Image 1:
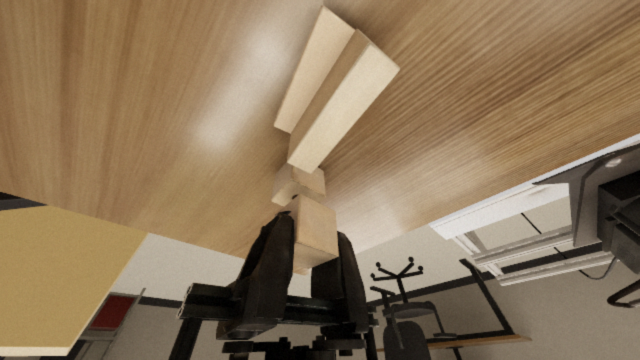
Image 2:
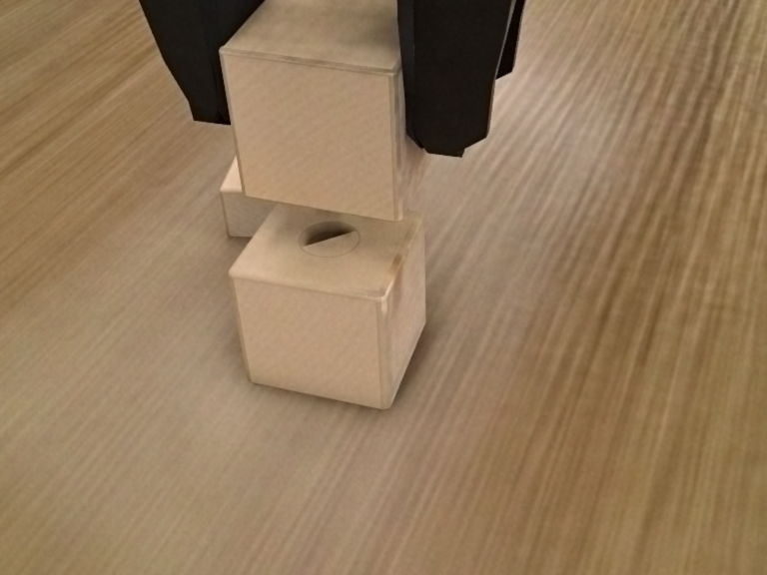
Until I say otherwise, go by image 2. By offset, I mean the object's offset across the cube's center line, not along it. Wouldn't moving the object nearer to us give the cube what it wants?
Yes
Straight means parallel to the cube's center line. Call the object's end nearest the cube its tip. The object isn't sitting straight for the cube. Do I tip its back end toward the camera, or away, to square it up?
Away
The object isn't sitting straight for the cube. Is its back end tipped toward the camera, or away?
Toward
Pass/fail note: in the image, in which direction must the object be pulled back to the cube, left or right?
Left
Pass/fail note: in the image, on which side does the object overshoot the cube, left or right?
Right
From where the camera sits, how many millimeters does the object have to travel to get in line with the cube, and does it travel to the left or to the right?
4.6 mm, to the left
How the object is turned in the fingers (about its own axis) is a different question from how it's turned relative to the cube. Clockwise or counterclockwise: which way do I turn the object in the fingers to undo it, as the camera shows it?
counterclockwise
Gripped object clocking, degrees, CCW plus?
-2°
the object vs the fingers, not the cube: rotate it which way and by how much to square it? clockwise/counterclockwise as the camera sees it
counterclockwise, 2°
